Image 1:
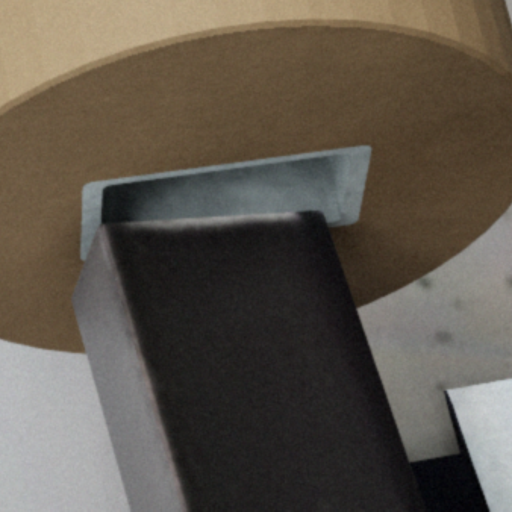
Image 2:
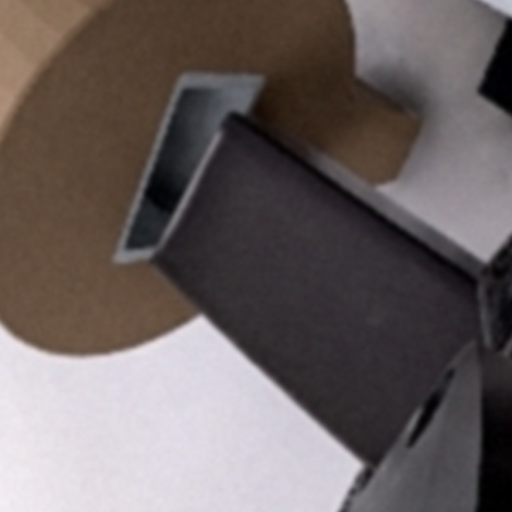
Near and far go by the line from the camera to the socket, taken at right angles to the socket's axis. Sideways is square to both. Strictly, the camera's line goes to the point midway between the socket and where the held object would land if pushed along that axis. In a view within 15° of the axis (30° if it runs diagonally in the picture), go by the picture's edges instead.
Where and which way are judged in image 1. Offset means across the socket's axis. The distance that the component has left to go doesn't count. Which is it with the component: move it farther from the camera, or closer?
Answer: Move it closer to the camera, 7.8 mm.

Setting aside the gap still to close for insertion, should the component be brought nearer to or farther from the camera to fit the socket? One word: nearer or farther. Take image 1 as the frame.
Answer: nearer

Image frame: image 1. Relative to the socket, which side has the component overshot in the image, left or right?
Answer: Left

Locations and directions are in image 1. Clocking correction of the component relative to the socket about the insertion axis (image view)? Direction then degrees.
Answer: CCW 13 deg

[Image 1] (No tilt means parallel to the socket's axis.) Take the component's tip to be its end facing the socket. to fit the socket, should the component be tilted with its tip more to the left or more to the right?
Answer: right

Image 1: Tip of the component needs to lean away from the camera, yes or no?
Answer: No

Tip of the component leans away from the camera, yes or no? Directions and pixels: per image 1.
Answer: Yes
